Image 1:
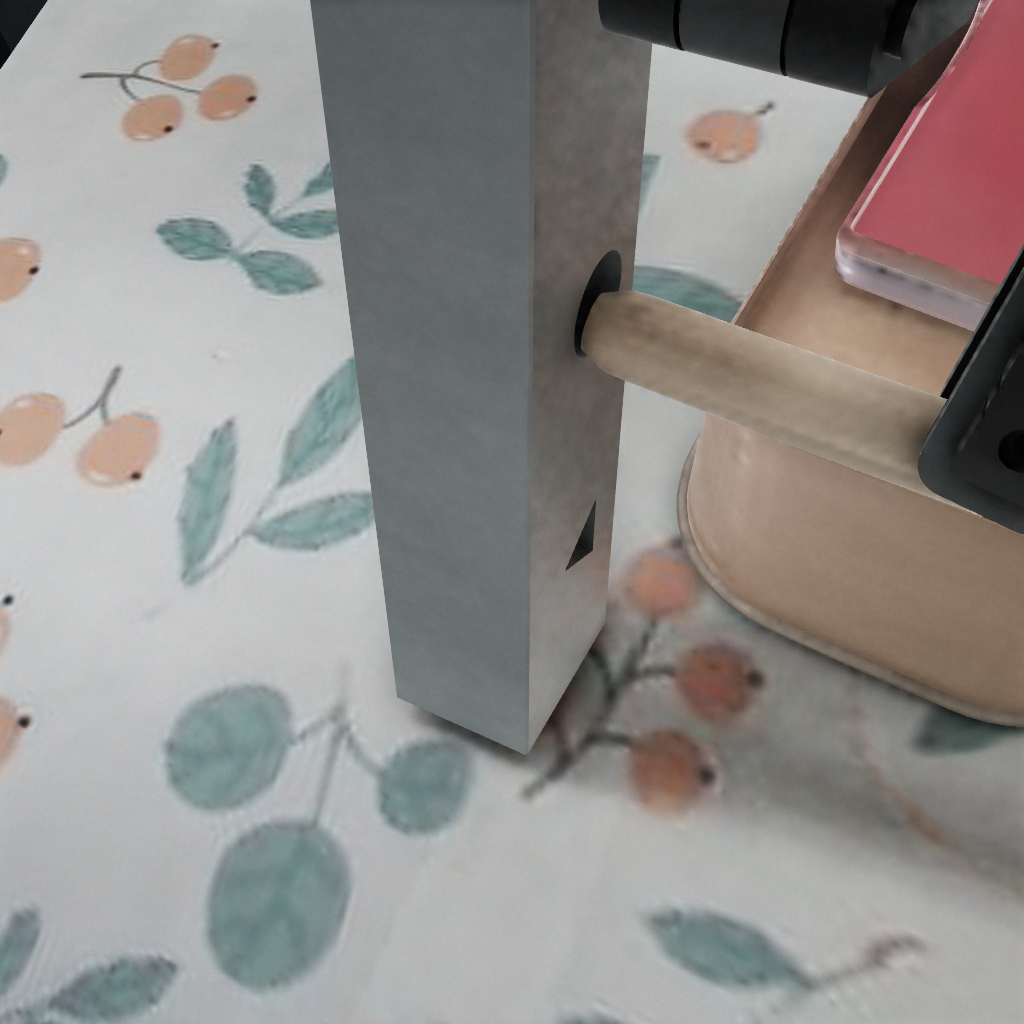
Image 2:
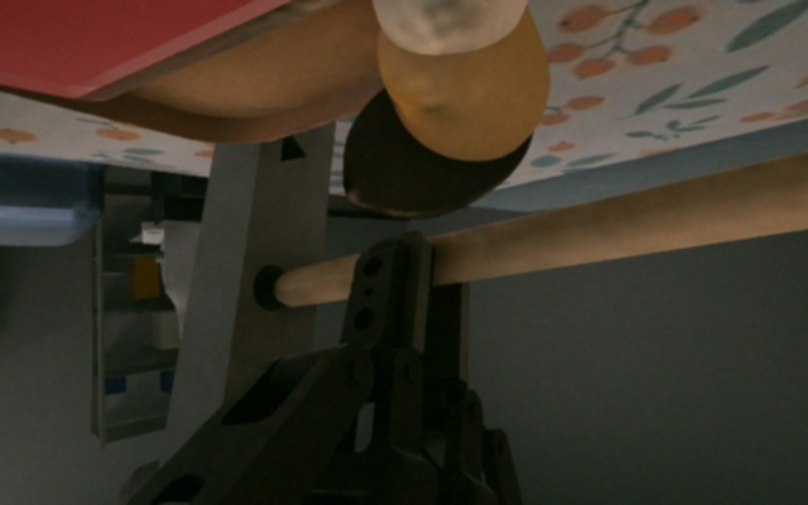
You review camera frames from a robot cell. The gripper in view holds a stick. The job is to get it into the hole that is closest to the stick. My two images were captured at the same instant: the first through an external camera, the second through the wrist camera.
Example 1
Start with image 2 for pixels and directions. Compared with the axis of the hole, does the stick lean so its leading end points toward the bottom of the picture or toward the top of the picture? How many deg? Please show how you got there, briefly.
Leading end at (284, 290)
50 mm back along its center line: (378, 271)
If it were straight, that would be at (381, 283)
The difference has a component of 12.3 px toward the top of the picture
At about 2.92 px/mm, that's 12.3 / 2.92 = 4.2 mm
Its tail end leans asin(4.2 / 50) = 5° that way, so its leading end points toward the bottom of the picture
So: 5° down
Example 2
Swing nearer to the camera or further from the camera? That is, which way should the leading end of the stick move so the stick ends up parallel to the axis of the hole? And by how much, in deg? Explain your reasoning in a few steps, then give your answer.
Leading end at (284, 290)
50 mm back along its center line: (378, 271)
If it were straight, that would be at (381, 283)
The difference has a component of 1.7 px nearer to the camera
At about 1.79 px/mm, that's 1.7 / 1.79 = 0.9 mm
Its tail end leans asin(0.9 / 50) = 1° that way, so its leading end points further from the camera
So: 1° nearer
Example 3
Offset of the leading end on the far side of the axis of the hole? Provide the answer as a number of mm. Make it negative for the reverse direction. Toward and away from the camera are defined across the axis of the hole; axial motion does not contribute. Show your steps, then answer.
Image 2: leading end at (284, 290), hole at (273, 288)
Image 1: leading end at (593, 321), hole at (598, 304)
Let g be the gap along the axis, d the offset away from image 2's camera, and s the offset downward in image 2
s ≈ 1.2 mm
In image 2 it looks 4.3 mm out along the axis: 0.63 g + 0.78 d = 4.3
In image 1 it looks 0.1 mm out along the axis: 0.95 g - 0.18 d - 0.24 s = 0.1
Solving: g = 1.3 mm, d = 4.5 mm
So: 4.5
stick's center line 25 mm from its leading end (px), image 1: (734, 373)
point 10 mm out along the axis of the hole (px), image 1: (652, 321)
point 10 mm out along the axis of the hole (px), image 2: (290, 286)
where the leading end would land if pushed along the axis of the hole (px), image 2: (282, 290)
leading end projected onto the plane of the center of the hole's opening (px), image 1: (586, 319)
